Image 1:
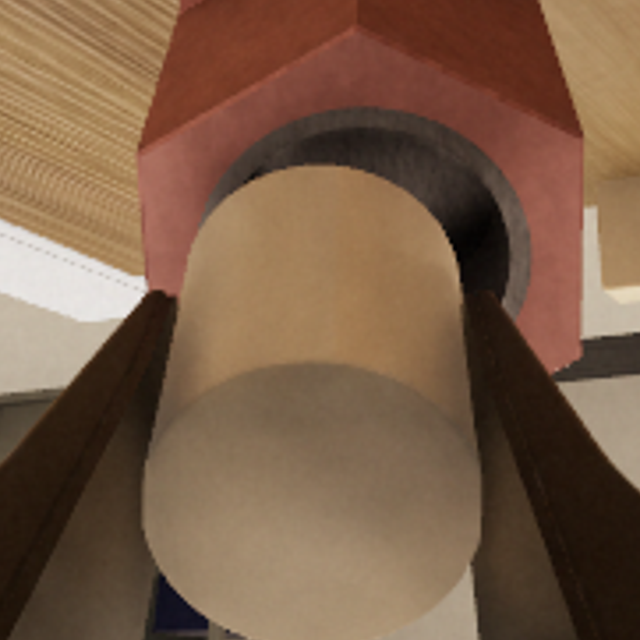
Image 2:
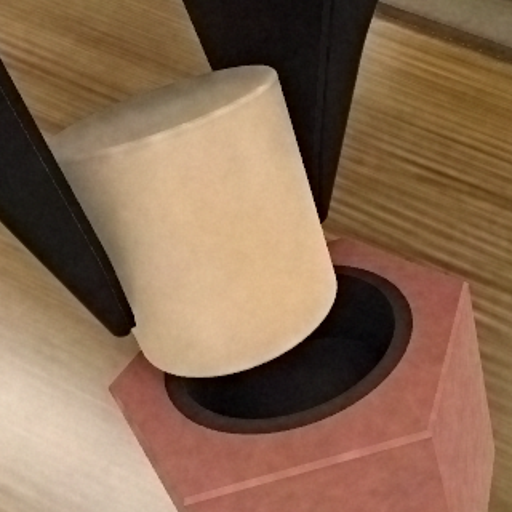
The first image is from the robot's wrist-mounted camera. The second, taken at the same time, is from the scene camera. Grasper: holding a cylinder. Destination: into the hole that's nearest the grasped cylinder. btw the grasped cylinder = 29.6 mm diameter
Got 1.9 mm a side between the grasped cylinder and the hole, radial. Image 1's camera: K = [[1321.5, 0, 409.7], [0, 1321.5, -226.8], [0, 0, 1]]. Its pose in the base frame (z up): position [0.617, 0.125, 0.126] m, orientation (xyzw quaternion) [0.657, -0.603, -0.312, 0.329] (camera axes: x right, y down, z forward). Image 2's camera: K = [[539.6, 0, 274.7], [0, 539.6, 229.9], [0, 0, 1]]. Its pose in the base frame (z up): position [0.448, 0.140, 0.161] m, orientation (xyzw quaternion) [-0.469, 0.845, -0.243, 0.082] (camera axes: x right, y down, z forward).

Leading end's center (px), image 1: (323, 286)
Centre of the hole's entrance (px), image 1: (365, 261)
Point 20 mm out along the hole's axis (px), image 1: (366, 384)
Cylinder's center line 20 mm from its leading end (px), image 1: (316, 422)
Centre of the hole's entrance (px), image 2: (283, 333)
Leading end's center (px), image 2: (238, 306)
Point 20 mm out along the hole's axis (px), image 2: (242, 218)
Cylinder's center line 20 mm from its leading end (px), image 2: (188, 183)
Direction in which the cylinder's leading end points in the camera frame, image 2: [0.29, 0.85, 0.44]
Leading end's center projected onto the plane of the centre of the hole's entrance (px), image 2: (253, 344)
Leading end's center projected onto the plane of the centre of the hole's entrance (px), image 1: (324, 246)

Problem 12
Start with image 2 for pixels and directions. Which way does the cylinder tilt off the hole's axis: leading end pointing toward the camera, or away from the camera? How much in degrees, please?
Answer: 1° away

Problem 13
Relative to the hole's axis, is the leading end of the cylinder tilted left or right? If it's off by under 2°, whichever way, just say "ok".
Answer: ok

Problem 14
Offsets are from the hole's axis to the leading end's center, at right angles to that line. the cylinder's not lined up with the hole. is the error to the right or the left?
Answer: to the left

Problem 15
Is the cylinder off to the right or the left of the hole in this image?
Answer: The left

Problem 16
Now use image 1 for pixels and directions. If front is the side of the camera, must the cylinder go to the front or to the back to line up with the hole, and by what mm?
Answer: To the back, 1.9 mm.

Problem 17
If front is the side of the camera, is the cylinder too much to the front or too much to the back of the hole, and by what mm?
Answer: Too much to the front, 1.9 mm.
